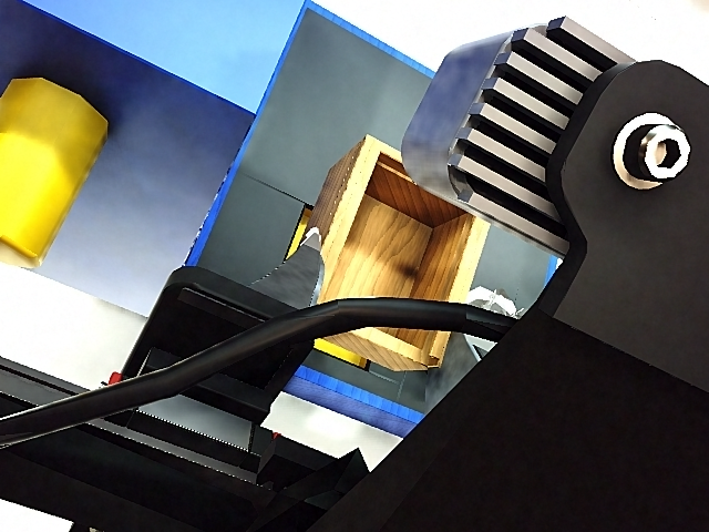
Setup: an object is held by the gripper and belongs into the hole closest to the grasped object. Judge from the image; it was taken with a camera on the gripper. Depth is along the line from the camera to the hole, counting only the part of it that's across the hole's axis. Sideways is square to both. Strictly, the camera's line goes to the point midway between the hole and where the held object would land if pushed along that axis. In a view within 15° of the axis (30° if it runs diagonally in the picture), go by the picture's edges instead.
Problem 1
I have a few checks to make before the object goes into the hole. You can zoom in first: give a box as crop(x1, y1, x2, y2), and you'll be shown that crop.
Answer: crop(100, 80, 460, 440)
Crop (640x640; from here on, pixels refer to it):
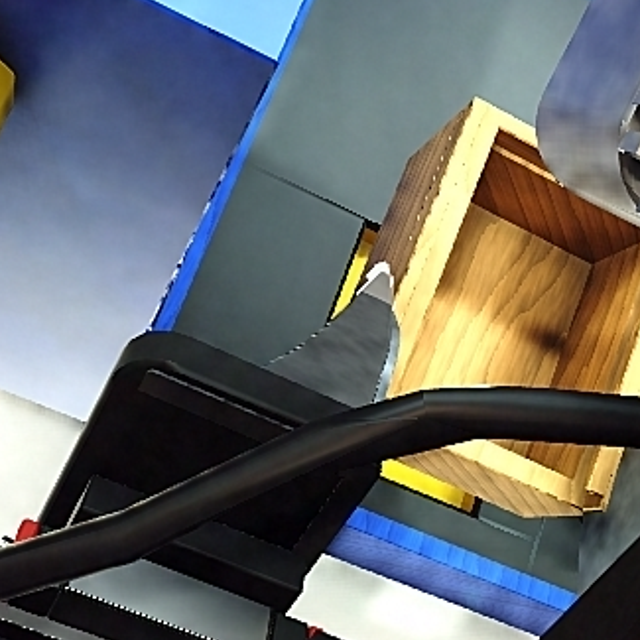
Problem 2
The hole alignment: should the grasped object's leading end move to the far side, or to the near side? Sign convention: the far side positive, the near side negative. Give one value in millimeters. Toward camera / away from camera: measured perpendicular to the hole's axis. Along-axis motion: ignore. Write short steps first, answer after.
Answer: Leading end at (466, 336), hole at (420, 366)
Gap along the axis ≈ 59.5 mm
Pushed straight in, it lands at (363, 396)
Its miss has a component of 63.8 px to the near side
Scale that way ≈ 3.9 px/mm
Offset = 63.8 / 3.9 = 16.4 mm
Answer: 16.4
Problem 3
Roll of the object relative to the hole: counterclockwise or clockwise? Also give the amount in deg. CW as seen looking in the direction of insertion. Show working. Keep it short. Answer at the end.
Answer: Across its leading end, its midline runs from (356, 284) to (569, 386)
Matched to the hole, that would run from (355, 286) to (570, 384)
So it's rolled about 1° clockwise
Answer: Clockwise, 1 deg
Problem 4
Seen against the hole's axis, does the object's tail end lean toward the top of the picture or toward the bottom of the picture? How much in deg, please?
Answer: Down, 3 deg
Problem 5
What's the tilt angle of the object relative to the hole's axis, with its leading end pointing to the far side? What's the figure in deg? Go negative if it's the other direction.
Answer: 4
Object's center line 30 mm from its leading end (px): (533, 308)
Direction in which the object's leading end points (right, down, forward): [-0.36, 0.16, 0.92]
